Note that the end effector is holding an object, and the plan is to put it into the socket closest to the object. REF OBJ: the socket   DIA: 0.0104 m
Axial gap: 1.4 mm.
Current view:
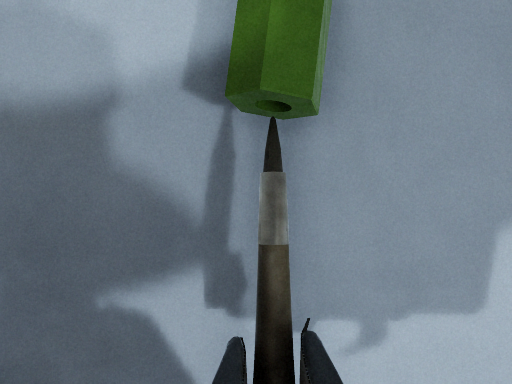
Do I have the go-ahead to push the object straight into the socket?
No. Tilt the object's back end 7° to the left, pivoting on its leading end. Move the object 4 mm toward the viewer. Then push it straight in.
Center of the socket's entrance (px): (272, 106)
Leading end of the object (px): (272, 115)
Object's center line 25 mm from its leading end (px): (273, 201)
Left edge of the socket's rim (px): (254, 104)
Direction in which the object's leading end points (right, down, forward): [0.00, -1.00, 0.08]
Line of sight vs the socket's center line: 73°
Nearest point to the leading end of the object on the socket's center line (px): (272, 111)
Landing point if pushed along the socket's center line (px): (273, 110)
